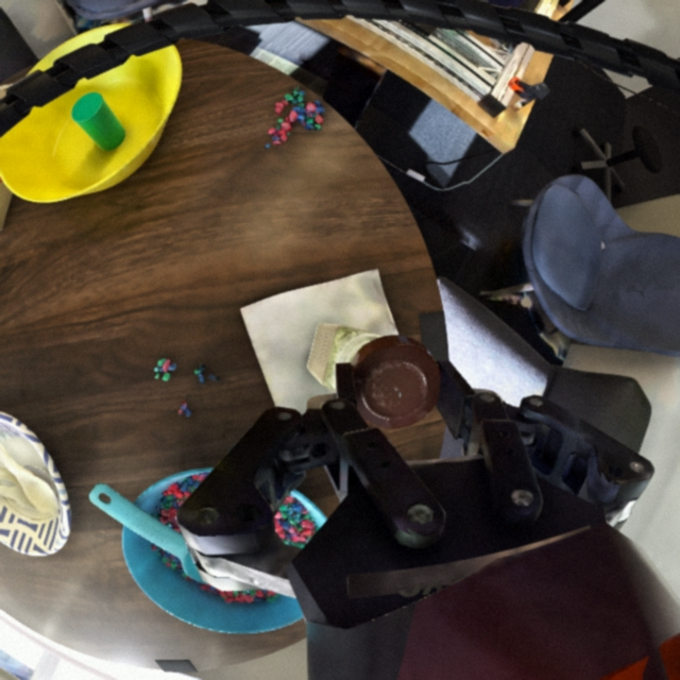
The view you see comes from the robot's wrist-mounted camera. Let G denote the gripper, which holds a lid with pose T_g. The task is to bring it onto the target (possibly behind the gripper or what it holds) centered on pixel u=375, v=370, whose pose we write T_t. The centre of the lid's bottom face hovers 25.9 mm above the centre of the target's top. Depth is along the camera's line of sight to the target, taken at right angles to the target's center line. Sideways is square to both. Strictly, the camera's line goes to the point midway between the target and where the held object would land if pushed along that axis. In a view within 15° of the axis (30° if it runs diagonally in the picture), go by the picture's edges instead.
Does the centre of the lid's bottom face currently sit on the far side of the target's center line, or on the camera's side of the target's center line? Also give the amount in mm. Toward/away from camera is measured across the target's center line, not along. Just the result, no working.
Far side, 0.2 mm
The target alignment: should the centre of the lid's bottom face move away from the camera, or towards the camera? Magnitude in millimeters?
Towards, 0.2 mm
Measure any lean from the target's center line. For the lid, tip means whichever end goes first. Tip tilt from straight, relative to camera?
3.9° away from the camera.
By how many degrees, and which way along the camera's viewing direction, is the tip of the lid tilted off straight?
3.9° away from the camera
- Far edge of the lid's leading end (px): [429, 395]
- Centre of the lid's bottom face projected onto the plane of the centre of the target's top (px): [375, 370]
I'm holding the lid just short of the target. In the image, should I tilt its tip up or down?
Down
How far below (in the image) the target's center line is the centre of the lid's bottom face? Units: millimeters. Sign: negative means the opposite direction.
0.1
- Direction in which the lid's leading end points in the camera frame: [-0.02, -0.33, 0.94]
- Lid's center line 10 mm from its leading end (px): [395, 387]
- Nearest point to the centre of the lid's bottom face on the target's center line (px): [391, 377]
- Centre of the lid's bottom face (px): [392, 378]
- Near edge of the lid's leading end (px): [351, 358]
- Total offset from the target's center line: 0.2 mm
